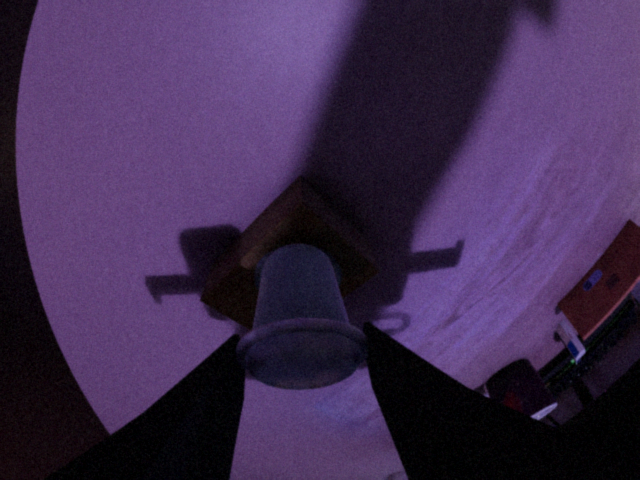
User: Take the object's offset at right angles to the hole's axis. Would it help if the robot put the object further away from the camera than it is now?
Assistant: Yes
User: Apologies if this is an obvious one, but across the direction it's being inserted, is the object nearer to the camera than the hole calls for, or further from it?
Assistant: nearer
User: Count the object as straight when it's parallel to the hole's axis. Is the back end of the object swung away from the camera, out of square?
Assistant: Yes
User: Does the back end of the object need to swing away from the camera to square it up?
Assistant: No
